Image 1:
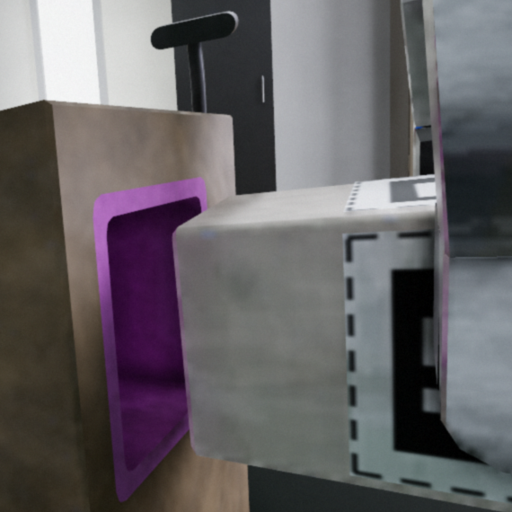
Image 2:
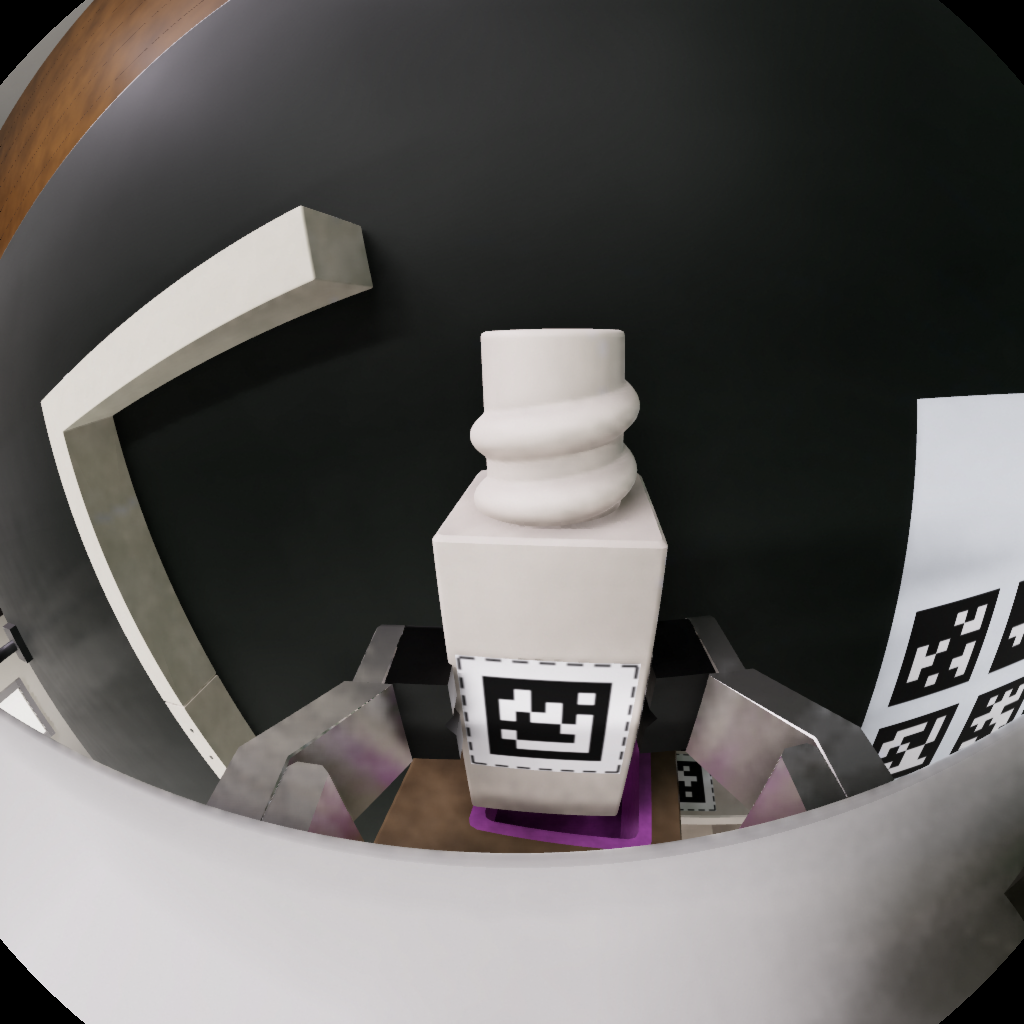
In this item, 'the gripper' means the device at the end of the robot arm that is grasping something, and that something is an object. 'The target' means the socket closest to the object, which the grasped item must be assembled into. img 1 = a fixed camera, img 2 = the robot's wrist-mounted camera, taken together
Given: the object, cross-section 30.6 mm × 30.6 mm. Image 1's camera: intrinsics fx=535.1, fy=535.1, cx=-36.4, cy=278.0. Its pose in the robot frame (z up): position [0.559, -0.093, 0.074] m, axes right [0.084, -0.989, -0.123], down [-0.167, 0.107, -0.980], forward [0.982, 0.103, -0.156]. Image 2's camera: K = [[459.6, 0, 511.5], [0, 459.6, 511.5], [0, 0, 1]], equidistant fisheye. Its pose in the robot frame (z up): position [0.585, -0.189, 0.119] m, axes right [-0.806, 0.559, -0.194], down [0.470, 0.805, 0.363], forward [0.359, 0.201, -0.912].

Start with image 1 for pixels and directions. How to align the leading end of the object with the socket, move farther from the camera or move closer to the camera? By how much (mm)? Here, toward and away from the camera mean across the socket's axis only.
Closer, 5 mm
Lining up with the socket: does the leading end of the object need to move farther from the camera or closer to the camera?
Closer
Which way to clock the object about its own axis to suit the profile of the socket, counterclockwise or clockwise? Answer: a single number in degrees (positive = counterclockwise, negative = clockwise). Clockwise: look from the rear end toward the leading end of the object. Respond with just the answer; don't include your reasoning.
-3
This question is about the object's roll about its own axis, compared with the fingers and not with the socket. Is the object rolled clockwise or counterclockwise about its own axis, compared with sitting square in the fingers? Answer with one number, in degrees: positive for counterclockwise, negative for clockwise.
-7
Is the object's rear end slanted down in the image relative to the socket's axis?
No
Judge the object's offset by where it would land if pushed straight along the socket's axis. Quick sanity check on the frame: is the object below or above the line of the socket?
Above
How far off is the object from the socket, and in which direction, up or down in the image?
1 mm up
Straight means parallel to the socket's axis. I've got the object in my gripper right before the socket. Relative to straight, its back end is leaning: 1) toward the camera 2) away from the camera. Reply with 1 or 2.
2
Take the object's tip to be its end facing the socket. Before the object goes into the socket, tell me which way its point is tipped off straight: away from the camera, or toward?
Toward
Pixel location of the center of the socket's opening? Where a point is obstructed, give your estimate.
(167, 319)
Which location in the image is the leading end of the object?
(210, 311)
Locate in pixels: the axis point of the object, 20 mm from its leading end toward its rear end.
(384, 316)
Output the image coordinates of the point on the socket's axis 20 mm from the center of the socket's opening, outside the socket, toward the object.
(334, 330)
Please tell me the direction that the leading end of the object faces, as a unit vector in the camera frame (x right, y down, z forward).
[-0.78, 0.01, 0.62]
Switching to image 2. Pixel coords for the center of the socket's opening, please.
(569, 773)
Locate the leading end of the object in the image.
(550, 760)
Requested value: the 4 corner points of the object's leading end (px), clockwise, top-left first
(495, 709), (615, 715), (617, 817), (471, 807)
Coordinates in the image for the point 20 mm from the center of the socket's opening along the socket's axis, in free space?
(580, 717)
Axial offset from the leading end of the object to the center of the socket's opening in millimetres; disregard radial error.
4 mm
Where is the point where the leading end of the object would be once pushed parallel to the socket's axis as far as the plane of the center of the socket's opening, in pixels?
(548, 770)
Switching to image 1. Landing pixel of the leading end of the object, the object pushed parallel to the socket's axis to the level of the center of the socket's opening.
(180, 310)
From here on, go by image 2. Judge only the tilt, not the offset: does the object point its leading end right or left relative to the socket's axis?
Right
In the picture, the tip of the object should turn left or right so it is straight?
left
